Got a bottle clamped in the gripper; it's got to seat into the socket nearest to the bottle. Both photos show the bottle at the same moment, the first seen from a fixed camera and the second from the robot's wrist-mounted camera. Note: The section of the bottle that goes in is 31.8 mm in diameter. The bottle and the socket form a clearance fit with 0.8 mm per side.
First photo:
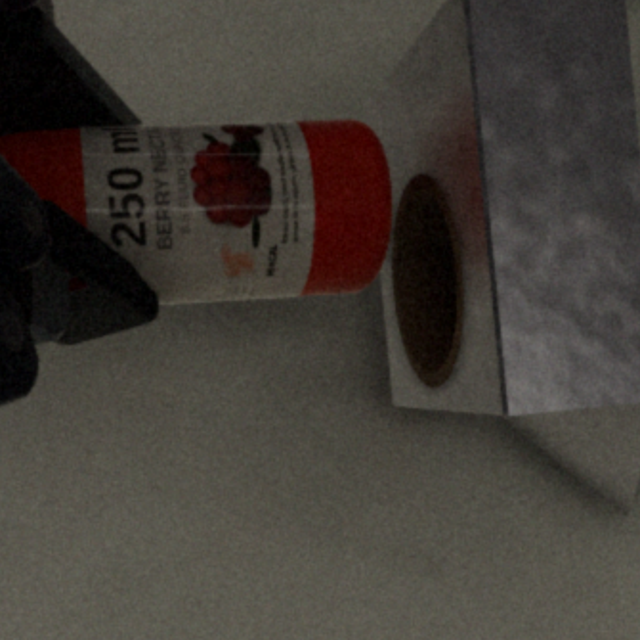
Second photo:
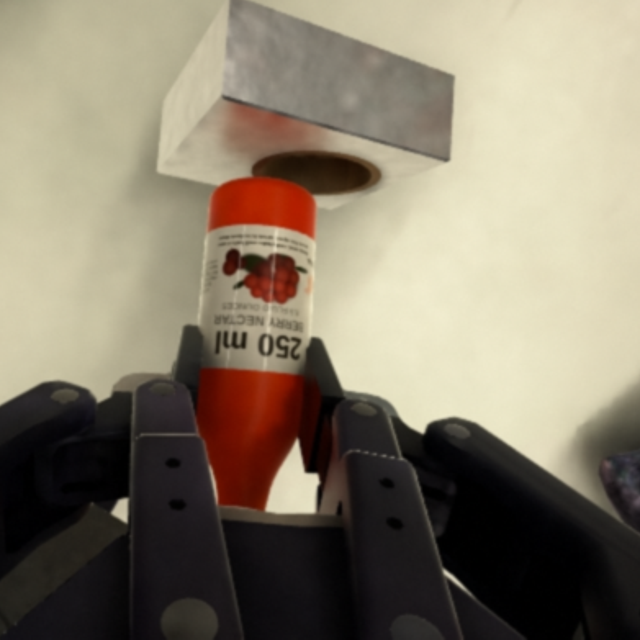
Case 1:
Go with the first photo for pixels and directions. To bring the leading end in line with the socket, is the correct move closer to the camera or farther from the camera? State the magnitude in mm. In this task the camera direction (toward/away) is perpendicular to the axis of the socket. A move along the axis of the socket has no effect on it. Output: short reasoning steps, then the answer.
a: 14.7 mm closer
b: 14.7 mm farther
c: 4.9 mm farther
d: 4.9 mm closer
The first photo: leading end at x=367, y=207, socket at x=423, y=282
The second photo: leading end at x=263, y=195, socket at x=315, y=175
Let g be the gap along the axis, d the offset away from the first photo's camera, and s the offset downward in the first photo
s ≈ -14.8 mm
In the first photo it looks 9.3 mm out along the axis: 0.95 g + 0.31 d + 0.01 s = 9.3
In the second photo it looks -14.8 mm across the axis (right is positive): -0.6 d + 0.8 s = -14.8
Solving: g = 8.3 mm, d = 4.9 mm
Answer: d

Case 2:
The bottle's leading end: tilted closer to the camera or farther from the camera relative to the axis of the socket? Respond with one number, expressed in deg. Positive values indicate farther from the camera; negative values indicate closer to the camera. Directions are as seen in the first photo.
5
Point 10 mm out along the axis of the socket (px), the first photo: x=370, y=287
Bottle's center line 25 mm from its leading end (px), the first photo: x=236, y=213
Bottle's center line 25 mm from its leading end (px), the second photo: x=257, y=276
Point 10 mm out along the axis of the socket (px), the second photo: x=312, y=207
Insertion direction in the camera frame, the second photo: [0.08, -0.99, 0.08]
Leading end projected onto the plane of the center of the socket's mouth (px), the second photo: x=265, y=167
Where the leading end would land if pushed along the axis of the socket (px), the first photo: x=410, y=203

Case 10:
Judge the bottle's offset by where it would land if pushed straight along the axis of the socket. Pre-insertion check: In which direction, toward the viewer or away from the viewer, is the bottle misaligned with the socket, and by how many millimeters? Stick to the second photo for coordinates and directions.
Toward the viewer, 4.2 mm

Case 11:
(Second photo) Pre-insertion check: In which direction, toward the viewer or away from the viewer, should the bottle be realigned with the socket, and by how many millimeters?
Away from the viewer, 4.2 mm
